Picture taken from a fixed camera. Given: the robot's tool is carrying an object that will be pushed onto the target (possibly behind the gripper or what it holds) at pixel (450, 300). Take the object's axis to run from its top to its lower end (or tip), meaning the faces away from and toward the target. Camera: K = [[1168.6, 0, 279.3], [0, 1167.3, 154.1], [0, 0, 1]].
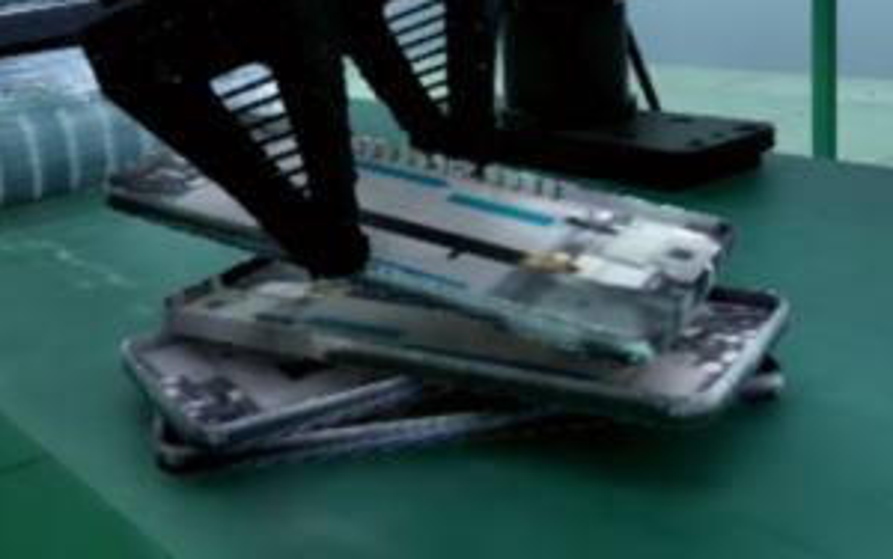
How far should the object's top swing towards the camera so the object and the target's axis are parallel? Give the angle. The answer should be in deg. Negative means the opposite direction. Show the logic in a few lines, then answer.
If it were straight, the object would be seen about 74° from end-on
It's seen about 65° from end-on
Its top leans 74 - 65 = 9° nearer to the camera, so its lower end points further from the camera
=> -9
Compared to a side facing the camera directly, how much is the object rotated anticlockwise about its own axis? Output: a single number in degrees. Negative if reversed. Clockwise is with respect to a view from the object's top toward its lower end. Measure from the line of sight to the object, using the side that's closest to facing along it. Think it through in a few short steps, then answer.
Across its lower end, its midline runs from [173, 165] to [699, 307]
Square to the camera, that would run from [114, 216] to [705, 239]
So it's rolled about 28° clockwise
=> -28
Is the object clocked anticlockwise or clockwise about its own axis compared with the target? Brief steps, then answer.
Across its lower end, its midline runs from [173, 165] to [699, 307]
Matched to the target, that would run from [179, 162] to [695, 312]
So it's rolled about 2° anticlockwise
=> anticlockwise
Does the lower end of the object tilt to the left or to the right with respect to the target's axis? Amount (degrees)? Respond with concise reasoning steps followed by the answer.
Lower end at [401, 227]
10 mm back along its center line: [402, 195]
If it were straight, that would be at [399, 193]
The difference has a component of 3.7 px to the right
At about 3.58 px/mm, that's 3.7 / 3.58 = 1.0 mm
Its top leans asin(1.0 / 10) = 6° that way, so its lower end points to the left
=> left, 6 degrees
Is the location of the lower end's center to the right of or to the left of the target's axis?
left
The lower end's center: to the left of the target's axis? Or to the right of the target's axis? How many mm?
left, 12.3 mm
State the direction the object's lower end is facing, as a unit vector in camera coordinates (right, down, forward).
[0.01, 0.93, 0.37]
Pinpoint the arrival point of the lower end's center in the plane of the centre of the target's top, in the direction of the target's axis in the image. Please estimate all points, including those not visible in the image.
[407, 301]
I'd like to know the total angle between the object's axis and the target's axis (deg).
11 degrees
